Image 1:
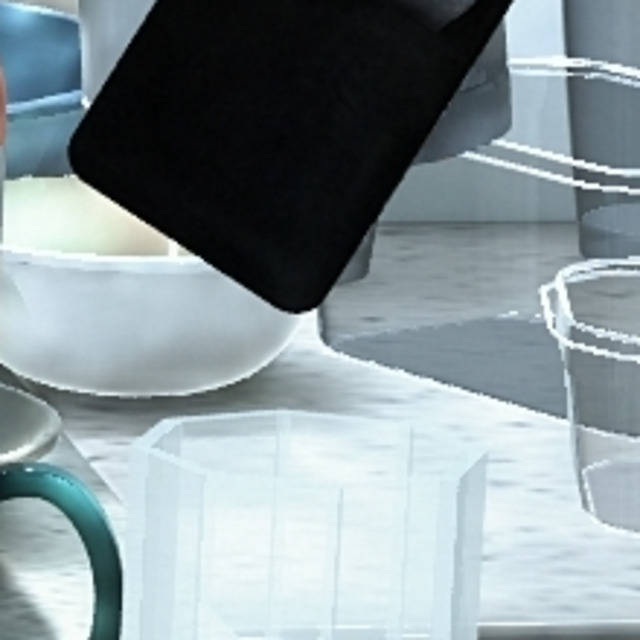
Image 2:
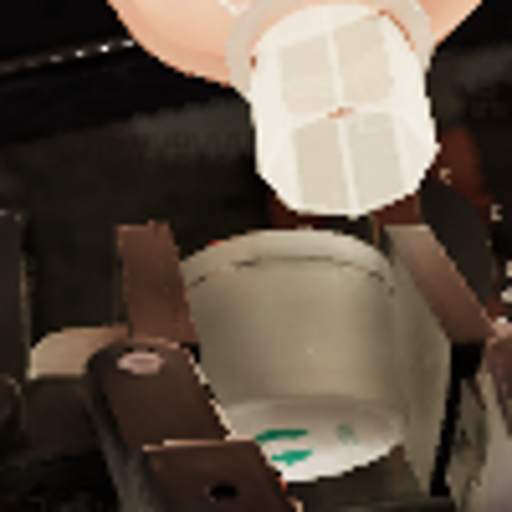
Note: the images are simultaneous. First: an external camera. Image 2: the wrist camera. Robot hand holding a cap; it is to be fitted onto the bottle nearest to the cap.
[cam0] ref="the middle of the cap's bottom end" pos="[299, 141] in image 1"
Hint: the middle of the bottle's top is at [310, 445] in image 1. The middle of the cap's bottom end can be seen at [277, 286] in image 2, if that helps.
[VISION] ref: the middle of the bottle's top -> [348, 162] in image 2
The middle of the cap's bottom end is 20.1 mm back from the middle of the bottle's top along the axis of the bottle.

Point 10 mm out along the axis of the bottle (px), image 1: [315, 310]
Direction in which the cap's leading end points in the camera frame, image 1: [0.06, 0.96, 0.26]
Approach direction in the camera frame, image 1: [-0.04, 0.97, 0.24]
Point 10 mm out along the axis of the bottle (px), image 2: [357, 216]
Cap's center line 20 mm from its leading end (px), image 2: [291, 422]
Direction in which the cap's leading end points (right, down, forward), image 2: [0.00, -0.82, 0.58]
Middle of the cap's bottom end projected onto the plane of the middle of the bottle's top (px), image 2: [266, 173]
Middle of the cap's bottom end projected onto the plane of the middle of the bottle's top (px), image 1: [289, 408]
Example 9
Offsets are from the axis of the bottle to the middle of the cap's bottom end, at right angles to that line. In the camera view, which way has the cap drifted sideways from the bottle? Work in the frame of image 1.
To the left
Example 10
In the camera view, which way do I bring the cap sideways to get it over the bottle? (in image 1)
To the right
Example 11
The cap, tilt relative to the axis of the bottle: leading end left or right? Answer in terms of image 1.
Right
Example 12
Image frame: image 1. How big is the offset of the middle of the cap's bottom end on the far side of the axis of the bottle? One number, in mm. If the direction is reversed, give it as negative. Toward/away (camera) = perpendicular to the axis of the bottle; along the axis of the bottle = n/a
12.1
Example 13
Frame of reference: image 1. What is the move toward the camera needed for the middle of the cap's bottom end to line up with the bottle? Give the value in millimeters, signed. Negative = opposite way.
12.1
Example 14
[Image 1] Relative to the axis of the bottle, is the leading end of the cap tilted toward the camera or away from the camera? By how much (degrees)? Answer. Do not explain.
Away, 1°
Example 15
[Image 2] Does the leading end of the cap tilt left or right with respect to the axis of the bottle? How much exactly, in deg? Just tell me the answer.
0°
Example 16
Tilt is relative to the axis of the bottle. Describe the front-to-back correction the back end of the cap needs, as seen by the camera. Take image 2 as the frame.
Leaning toward the camera
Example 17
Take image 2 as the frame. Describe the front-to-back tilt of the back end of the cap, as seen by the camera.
Leaning away from the camera
